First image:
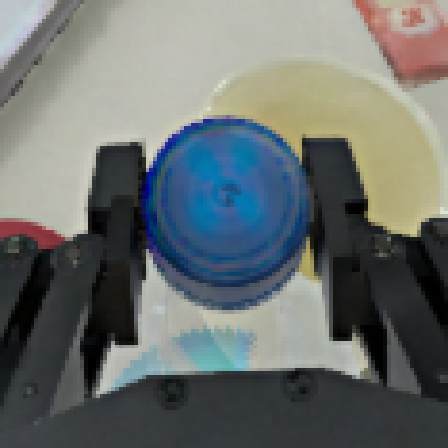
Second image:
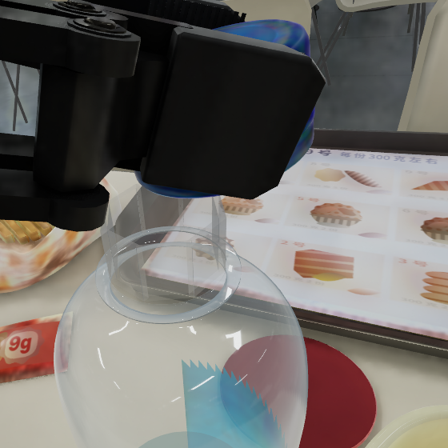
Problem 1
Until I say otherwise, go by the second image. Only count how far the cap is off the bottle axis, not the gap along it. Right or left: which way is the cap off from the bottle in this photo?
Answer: It's off to the right.
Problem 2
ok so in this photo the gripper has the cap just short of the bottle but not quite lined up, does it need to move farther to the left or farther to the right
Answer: farther to the left
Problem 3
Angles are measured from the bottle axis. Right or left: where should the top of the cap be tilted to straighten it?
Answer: right
